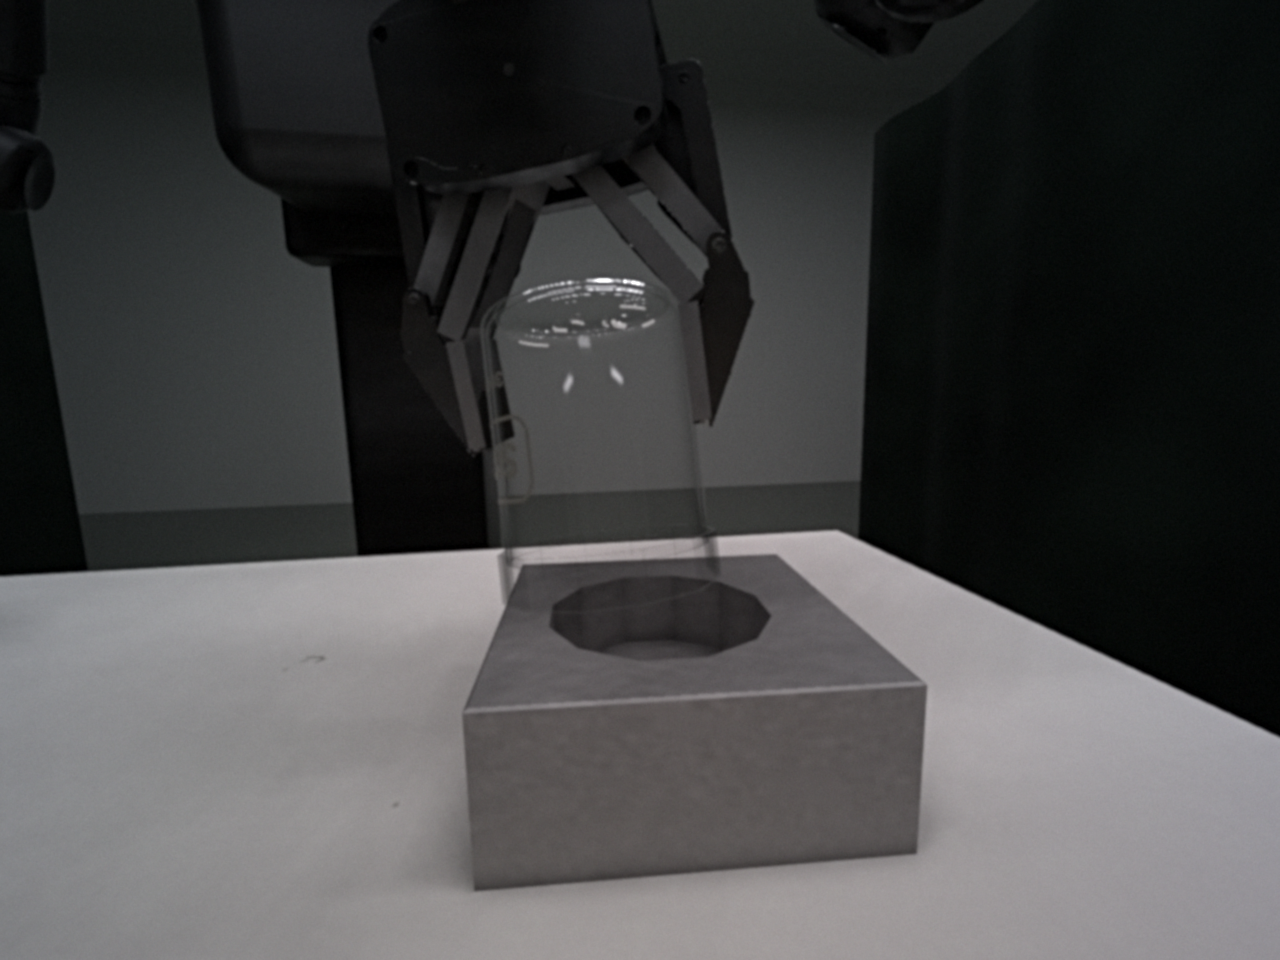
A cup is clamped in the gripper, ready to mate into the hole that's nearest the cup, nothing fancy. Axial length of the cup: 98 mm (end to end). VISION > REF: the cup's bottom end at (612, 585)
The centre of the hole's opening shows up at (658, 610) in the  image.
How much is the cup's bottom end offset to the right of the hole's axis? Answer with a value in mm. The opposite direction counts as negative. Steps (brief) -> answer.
Leading end at (612, 585), hole at (658, 610)
Gap along the axis ≈ 8.4 mm
Pushed straight in, it lands at (613, 607)
Its miss has a component of 45.1 px to the left
Scale that way ≈ 2.82 px/mm
Offset = 45.1 / 2.82 = 16.0 mm
Answer: -16.0
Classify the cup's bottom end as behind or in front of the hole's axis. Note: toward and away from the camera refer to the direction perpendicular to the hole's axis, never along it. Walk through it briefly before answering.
Leading end at (612, 585), hole at (658, 610)
Gap along the axis ≈ 8.4 mm
Pushed straight in, it lands at (613, 607)
Its miss has a component of 3.4 px away from the viewer
Scale that way ≈ 1.05 px/mm
Offset = 3.4 / 1.05 = 3.2 mm
Answer: Behind
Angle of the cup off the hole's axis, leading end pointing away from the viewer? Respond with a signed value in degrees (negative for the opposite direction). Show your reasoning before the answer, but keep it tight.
If it were straight, the cup would be seen about 71° from end-on
It's seen about 79° from end-on
Its upper end leans 79 - 71 = 8° away from the viewer, so its leading end points toward the viewer
Answer: -8
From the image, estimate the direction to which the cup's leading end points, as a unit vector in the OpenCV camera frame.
[0.11, 0.99, 0.01]
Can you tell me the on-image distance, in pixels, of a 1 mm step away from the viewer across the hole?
1.1
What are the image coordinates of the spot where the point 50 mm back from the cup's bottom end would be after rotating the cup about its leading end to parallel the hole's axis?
(609, 444)
